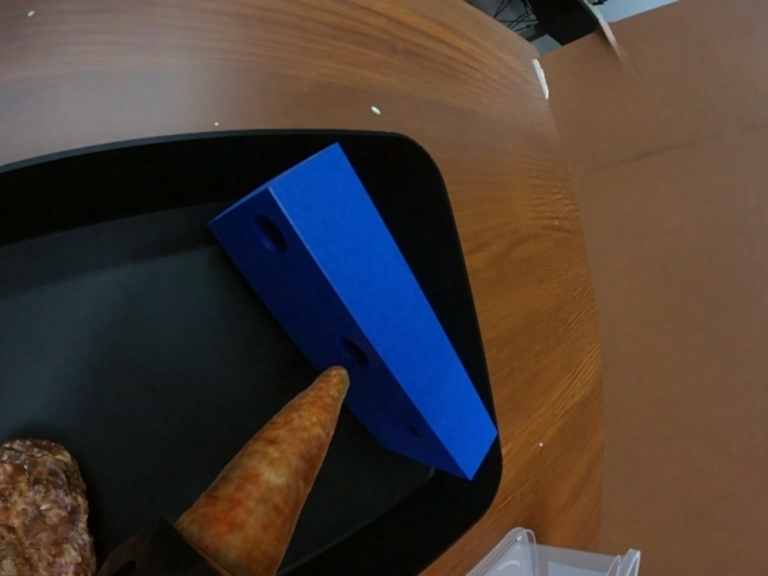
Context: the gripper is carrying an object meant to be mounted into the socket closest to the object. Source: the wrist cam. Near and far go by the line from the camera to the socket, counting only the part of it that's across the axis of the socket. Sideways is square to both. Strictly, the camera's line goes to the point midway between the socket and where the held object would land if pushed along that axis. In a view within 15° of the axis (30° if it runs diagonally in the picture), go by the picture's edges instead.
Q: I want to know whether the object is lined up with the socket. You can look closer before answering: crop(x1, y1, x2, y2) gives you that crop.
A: crop(240, 290, 410, 460)
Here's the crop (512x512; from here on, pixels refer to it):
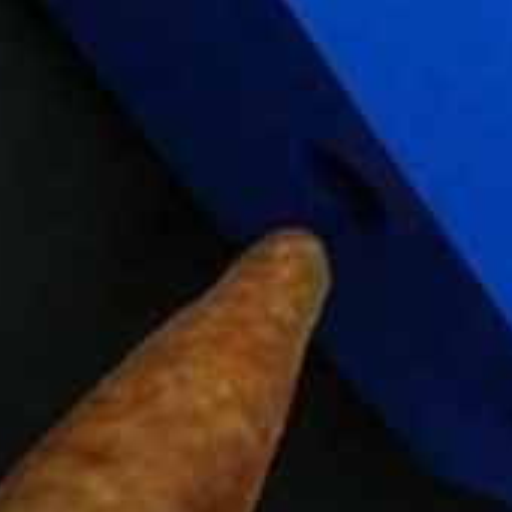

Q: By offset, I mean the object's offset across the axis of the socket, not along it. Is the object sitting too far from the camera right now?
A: Yes

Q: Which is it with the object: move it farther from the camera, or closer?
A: Move it closer to the camera, 7 mm.

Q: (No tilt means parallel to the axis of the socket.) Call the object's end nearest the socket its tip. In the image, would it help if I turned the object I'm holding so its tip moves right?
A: Yes

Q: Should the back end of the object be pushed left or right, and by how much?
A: Left, 6°

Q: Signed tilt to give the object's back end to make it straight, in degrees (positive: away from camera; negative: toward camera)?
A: +27°

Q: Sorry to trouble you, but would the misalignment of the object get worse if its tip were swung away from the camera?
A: Yes

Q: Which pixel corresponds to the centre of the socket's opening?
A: (336, 186)

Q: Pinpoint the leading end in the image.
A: (307, 240)

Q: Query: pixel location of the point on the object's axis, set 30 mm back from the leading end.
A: (183, 438)

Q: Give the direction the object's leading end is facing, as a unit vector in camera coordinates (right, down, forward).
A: [0.29, -0.43, 0.86]

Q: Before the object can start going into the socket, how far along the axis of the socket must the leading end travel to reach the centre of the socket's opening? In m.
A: 0.004 m

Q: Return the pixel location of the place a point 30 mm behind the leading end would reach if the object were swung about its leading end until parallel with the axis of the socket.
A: (126, 450)

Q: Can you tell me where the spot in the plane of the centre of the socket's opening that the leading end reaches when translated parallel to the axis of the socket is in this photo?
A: (331, 212)
